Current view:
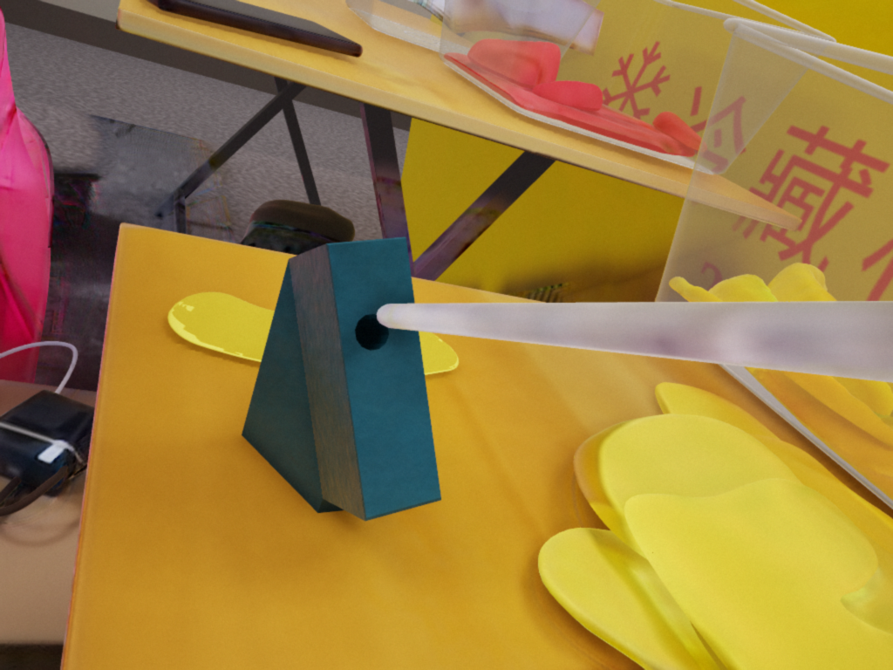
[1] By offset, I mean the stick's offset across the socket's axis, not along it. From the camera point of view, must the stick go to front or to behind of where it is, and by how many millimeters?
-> To front, 2.6 mm
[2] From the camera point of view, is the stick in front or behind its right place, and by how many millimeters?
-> Behind, 2.6 mm
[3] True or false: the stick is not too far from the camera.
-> False
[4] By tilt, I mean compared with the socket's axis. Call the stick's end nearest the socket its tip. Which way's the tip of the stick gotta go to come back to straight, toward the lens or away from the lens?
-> Away
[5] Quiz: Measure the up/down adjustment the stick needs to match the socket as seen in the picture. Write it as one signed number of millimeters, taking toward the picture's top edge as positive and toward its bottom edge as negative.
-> -3.3 mm
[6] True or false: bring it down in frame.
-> True
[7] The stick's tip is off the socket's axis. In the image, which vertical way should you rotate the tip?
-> Down
